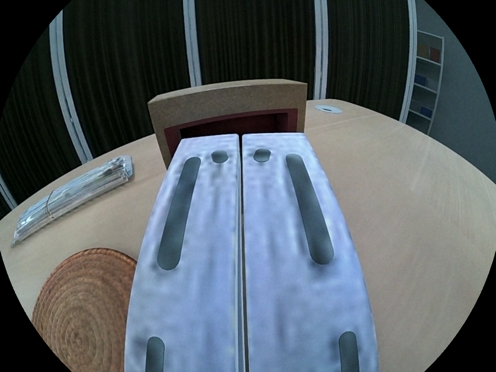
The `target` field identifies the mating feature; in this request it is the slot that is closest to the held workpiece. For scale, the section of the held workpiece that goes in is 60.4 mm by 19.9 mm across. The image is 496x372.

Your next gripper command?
Tilt the held workpiece's tail end 15° right and 9° toward the top of the picture, pivoting on its leading end. Move the held workpiece 3.1 mm toward the top of the picture. Then guide it straight in.
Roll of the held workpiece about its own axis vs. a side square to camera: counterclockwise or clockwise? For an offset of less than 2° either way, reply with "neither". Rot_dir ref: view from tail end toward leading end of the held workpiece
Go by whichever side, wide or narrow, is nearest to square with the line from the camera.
neither
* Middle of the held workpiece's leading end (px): (243, 149)
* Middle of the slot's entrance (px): (237, 136)
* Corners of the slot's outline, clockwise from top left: (176, 129), (288, 111), (286, 145), (185, 165)
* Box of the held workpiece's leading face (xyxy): [182, 132, 304, 167]
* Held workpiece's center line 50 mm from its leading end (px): (246, 242)
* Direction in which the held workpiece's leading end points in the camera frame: [-0.03, -0.72, 0.69]
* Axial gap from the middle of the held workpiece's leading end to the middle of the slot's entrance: 11.2 mm
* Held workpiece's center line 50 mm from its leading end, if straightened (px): (292, 222)
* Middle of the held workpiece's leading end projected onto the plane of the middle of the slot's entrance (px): (238, 141)
